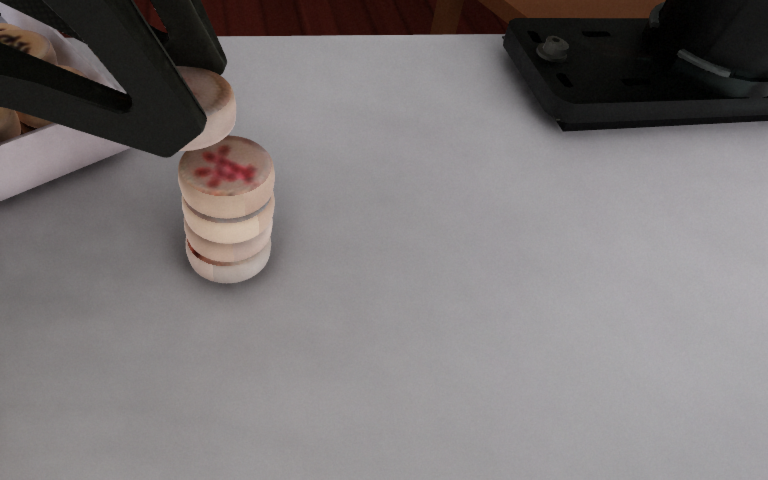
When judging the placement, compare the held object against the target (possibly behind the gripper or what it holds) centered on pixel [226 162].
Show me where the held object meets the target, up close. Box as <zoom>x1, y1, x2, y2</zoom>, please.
<zoom>30, 0, 310, 280</zoom>
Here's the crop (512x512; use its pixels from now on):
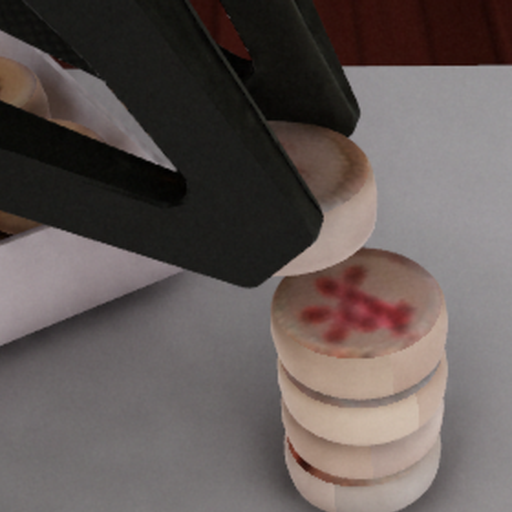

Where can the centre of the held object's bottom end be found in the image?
(283, 225)

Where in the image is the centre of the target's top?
(358, 297)

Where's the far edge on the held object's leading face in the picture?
(279, 175)

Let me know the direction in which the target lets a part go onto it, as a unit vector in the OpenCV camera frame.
[-0.13, 0.65, 0.75]

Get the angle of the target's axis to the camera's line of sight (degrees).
48°

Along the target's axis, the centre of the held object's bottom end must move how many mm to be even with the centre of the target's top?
12.4 mm

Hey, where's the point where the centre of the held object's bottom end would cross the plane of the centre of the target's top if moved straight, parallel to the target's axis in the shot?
(293, 290)

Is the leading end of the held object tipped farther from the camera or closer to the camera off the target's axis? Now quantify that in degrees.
Closer, 3°

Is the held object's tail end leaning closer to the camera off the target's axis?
No

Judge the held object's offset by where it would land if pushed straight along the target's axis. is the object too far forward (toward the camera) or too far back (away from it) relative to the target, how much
too far back, 2.7 mm

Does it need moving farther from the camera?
No.
